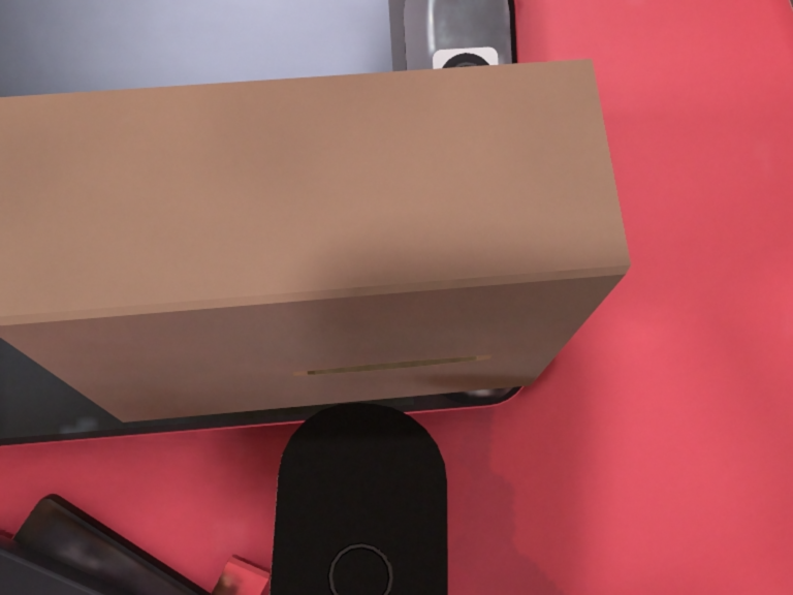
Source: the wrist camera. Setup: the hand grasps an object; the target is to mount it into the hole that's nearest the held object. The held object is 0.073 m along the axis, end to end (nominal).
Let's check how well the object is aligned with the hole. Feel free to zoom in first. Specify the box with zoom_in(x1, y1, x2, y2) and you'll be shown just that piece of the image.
zoom_in(130, 195, 530, 595)
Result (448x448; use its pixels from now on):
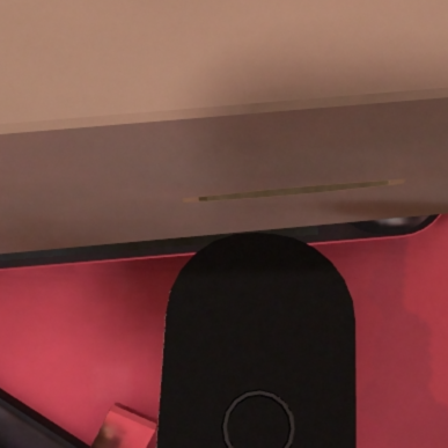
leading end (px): (264, 234)
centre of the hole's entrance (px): (294, 191)
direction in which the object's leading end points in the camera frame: [0.02, -0.92, 0.40]
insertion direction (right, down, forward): [-0.10, -0.95, 0.30]
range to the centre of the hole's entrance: 9.9 cm
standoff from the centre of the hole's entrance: 0.4 cm
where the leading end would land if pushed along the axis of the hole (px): (260, 189)
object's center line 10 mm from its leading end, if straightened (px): (273, 341)

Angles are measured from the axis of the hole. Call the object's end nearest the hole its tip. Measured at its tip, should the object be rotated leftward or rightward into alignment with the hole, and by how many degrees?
Leftward, 6.6°

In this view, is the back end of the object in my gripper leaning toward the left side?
Yes

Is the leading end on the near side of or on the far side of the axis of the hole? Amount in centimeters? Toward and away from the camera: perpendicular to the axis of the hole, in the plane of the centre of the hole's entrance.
near side, 0.2 cm

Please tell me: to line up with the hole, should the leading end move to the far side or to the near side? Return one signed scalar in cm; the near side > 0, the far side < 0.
-0.2

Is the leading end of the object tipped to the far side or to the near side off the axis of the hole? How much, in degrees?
far side, 6.1°

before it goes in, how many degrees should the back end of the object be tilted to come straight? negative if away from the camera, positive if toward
-6.1°
